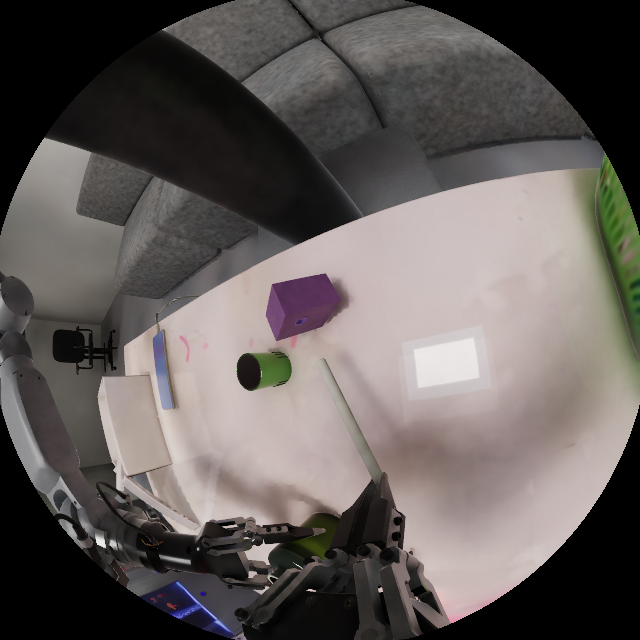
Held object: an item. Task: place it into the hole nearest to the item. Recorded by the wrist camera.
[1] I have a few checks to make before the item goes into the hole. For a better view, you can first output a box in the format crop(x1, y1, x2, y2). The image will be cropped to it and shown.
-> crop(240, 300, 340, 400)
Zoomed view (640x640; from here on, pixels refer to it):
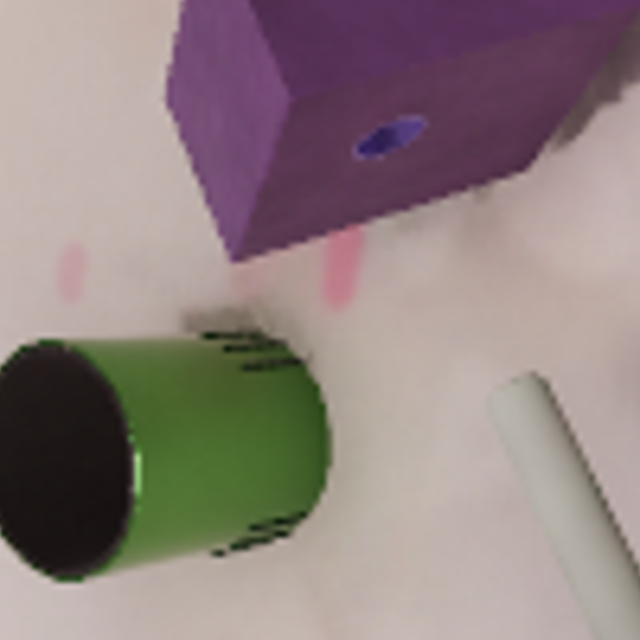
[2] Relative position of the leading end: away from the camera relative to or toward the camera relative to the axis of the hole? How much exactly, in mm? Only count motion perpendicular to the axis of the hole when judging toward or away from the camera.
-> Can't tell exactly from this view: probably between 2.0 mm toward and 8.0 mm away. I'd look again from closer, or from another side.
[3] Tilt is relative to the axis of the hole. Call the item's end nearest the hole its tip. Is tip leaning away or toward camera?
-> away
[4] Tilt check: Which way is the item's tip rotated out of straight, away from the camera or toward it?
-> The tip is rotated 11° away from the camera.
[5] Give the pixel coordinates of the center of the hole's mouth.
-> (389, 138)
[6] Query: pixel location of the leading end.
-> (514, 390)
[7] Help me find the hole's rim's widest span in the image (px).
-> 72 px
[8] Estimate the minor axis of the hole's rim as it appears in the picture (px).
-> 25 px
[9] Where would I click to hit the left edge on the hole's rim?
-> (356, 153)
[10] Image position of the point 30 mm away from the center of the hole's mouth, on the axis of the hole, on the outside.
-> (492, 358)
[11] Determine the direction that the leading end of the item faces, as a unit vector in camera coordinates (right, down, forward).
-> [-0.40, -0.77, 0.49]
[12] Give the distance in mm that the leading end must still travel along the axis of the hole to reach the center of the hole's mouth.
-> 34.2 mm
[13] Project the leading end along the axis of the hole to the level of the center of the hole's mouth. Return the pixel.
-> (396, 140)
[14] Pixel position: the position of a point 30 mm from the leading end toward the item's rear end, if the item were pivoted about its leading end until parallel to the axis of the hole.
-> (626, 622)
